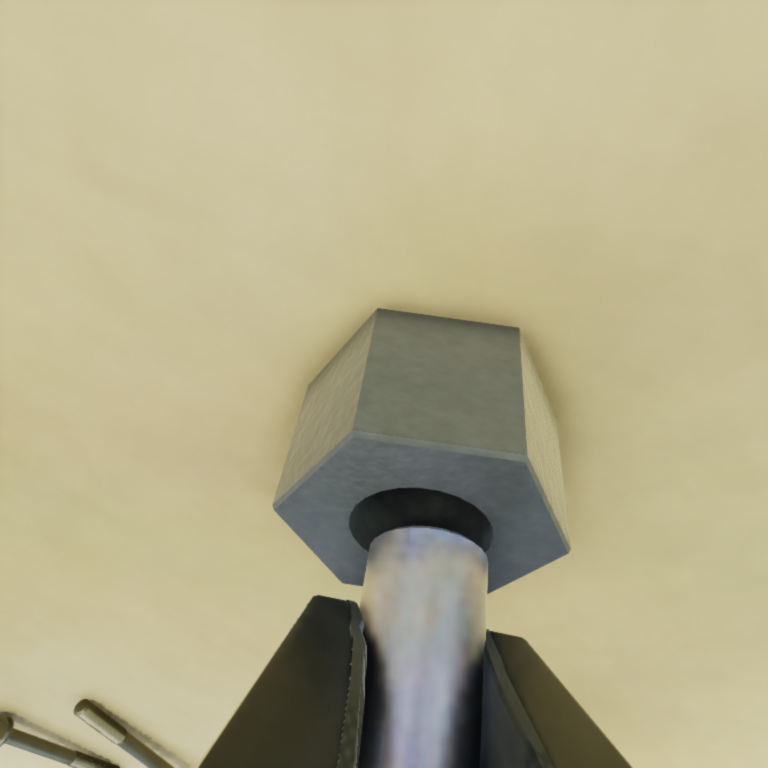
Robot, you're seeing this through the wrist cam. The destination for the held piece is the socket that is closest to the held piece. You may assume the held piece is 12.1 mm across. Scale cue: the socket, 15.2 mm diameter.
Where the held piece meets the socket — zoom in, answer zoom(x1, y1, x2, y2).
zoom(220, 358, 630, 768)
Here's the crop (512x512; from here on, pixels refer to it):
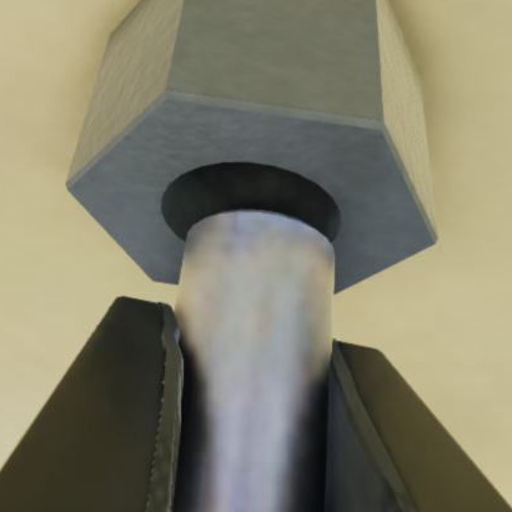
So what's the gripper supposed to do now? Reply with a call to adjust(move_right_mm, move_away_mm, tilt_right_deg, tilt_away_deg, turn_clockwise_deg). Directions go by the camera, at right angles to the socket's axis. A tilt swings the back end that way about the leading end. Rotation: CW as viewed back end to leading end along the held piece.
adjust(-1.0, 0.0, 1, -4, 0)
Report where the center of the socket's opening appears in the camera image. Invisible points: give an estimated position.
(249, 217)
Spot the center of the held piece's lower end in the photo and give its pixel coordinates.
(260, 242)
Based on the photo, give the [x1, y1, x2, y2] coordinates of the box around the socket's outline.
[160, 162, 341, 264]
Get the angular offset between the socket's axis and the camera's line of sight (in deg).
57 degrees
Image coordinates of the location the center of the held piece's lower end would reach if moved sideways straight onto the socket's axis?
(247, 240)
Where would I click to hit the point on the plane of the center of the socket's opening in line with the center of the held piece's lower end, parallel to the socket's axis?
(262, 218)
